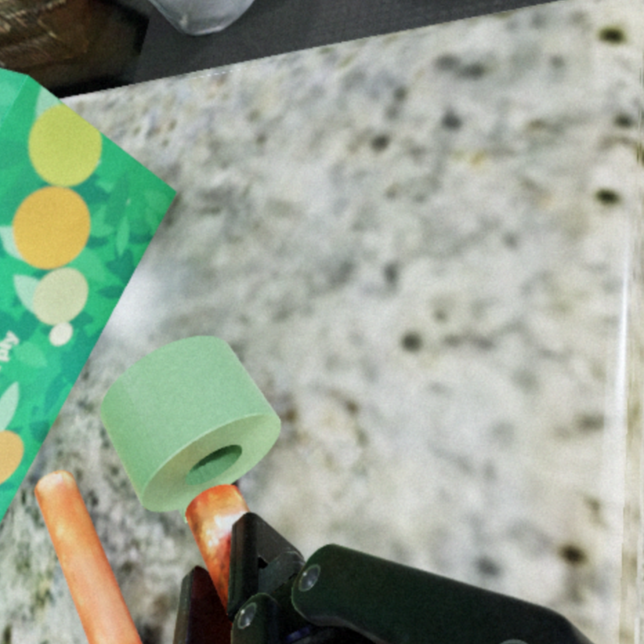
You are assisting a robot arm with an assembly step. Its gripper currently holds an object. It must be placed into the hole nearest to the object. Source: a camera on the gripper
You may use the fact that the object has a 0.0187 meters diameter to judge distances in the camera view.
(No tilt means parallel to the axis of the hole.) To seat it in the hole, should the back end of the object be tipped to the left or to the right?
right

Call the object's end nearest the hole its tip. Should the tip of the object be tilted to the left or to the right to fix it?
The tip should be tilted to the left.

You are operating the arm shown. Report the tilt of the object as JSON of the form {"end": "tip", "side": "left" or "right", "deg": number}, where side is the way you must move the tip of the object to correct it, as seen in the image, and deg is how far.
{"end": "tip", "side": "left", "deg": 3}

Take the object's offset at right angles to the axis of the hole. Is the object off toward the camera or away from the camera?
away from the camera

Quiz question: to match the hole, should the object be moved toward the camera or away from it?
Toward it

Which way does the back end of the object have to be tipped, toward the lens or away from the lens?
Away from the lens

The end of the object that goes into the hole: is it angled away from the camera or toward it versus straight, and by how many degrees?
Away from the camera, 14°

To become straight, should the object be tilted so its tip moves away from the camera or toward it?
It should be tilted so its tip moves toward the camera.

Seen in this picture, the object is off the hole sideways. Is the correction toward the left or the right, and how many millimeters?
Toward the right, 6.3 mm
